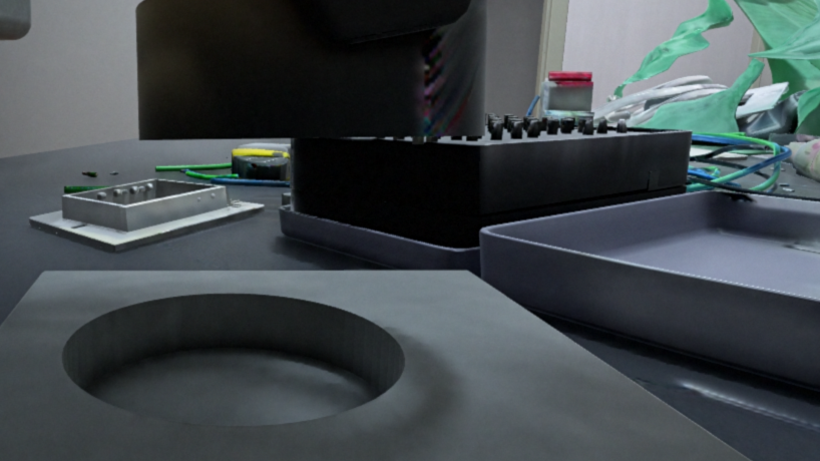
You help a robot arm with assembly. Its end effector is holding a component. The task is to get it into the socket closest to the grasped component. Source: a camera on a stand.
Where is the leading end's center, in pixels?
[307, 138]

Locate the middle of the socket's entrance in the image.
[233, 343]

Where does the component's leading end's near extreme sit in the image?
[318, 138]

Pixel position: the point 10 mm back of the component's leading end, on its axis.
[308, 62]

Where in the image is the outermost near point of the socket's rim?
[220, 425]

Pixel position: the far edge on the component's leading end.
[301, 138]

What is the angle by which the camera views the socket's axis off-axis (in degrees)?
69

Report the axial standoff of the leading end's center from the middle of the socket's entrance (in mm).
28.7

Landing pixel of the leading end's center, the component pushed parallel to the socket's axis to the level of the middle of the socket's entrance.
[300, 341]

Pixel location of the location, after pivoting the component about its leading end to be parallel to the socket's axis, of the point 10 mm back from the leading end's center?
[310, 61]

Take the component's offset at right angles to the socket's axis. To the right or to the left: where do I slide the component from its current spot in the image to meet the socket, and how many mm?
To the left, 9.5 mm

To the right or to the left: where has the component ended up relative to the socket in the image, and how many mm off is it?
To the right, 9.5 mm

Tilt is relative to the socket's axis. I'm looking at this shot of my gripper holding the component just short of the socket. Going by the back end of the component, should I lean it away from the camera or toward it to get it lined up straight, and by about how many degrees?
Toward the camera, 4°

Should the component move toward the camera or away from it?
toward

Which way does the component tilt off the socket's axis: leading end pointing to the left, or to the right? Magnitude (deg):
2° right

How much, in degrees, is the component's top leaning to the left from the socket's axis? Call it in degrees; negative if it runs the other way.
+2
